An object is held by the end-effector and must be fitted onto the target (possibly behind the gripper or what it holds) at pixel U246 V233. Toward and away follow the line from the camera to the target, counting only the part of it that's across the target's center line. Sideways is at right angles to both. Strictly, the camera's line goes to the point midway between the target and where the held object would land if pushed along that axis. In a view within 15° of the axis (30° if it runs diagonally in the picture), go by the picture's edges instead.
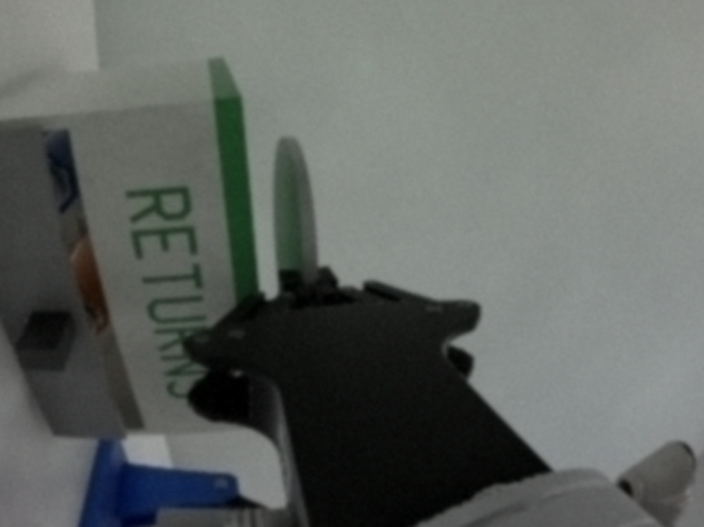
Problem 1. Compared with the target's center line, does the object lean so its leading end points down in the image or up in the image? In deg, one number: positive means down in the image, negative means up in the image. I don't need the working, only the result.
-4
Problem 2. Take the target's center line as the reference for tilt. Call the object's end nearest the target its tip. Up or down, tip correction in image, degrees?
Down 4°
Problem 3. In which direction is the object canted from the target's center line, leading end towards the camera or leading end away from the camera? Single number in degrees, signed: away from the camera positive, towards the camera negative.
0
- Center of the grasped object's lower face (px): (285, 241)
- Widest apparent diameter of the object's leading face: 207 px
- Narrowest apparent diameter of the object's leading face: 28 px
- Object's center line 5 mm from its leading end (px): (295, 240)
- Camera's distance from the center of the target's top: 24.6 cm
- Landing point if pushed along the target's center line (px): (249, 246)
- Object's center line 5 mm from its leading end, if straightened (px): (295, 239)
